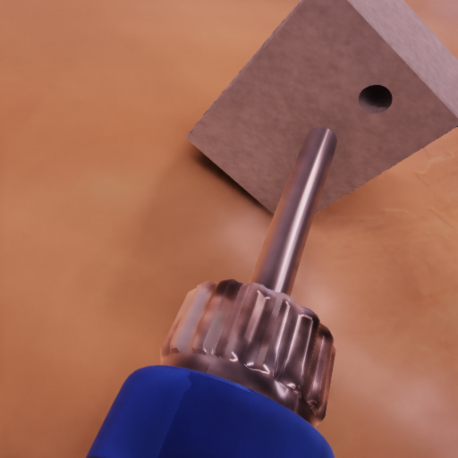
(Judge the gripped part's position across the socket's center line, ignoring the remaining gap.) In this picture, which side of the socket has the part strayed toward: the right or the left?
It has strayed toward the left.
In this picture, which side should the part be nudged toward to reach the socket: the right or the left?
It should be nudged toward the right.
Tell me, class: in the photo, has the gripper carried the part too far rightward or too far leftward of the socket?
It has carried it too far leftward.
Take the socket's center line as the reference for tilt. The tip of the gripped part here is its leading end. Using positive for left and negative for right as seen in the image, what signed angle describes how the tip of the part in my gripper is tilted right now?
3°
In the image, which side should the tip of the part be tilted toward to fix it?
Right
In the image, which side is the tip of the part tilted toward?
Left
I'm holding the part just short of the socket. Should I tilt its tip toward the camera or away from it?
Away from the camera.
